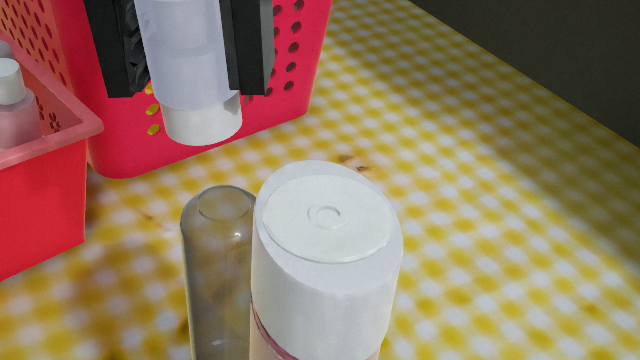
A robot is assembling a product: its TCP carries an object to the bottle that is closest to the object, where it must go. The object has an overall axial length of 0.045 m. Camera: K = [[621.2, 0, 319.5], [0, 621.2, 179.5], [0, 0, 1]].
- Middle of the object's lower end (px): [204, 123]
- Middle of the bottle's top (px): [224, 201]
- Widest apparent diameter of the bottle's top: 54 px
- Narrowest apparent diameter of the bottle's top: 35 px
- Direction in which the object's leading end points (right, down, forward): [0.03, 0.78, 0.63]
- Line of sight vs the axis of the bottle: 49 degrees
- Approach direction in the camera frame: [-0.08, 0.78, 0.62]
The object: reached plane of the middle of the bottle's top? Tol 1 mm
No
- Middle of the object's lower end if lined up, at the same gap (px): [222, 121]
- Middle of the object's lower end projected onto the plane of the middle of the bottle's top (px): [207, 203]
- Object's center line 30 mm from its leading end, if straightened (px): [199, 31]
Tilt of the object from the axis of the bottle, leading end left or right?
Right
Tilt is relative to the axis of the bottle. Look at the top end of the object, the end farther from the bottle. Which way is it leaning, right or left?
Left
